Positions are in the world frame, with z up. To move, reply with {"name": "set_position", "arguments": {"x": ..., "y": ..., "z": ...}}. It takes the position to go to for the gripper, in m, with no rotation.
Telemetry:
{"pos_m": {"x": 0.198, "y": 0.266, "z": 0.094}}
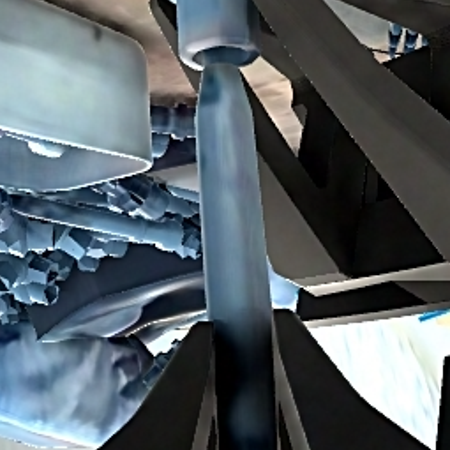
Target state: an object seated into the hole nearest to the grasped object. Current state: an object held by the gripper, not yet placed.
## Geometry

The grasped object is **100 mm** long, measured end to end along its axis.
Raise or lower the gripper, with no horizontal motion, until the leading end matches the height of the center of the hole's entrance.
{"name": "set_position", "arguments": {"x": 0.198, "y": 0.266, "z": 0.092}}
